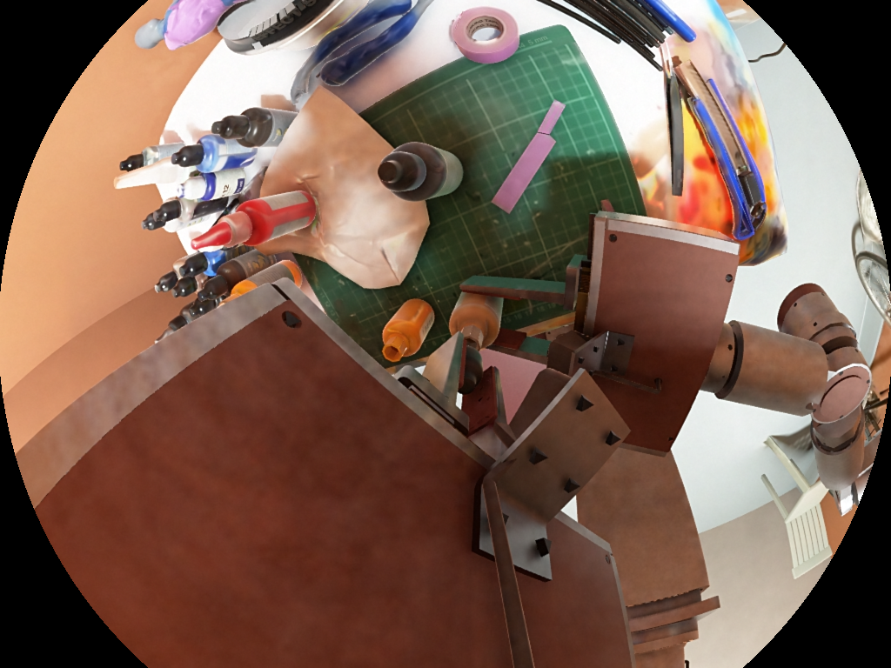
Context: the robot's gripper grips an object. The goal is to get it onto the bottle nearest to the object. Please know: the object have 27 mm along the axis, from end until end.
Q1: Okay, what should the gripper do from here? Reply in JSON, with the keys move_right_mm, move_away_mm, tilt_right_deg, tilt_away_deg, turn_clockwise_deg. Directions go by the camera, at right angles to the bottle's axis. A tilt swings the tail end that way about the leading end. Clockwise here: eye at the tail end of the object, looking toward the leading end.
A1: {"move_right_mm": -0.1, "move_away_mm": 0.4, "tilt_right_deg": -7, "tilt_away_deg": 10, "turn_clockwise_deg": 0}
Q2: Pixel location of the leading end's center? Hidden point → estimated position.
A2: [464, 361]
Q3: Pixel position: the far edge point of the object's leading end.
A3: [460, 376]
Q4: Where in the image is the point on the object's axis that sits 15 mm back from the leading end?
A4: [464, 374]
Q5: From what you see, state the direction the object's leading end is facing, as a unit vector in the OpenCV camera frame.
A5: [0.05, -0.36, 0.93]
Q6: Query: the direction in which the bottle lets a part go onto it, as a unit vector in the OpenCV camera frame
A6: [0.21, -0.48, 0.85]
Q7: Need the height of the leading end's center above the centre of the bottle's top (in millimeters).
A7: 15.8
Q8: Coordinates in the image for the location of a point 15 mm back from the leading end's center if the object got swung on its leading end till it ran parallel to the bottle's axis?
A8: [459, 377]
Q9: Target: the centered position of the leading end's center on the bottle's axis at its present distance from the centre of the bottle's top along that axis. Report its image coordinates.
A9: [464, 361]
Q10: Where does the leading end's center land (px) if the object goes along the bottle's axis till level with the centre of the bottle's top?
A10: [468, 346]
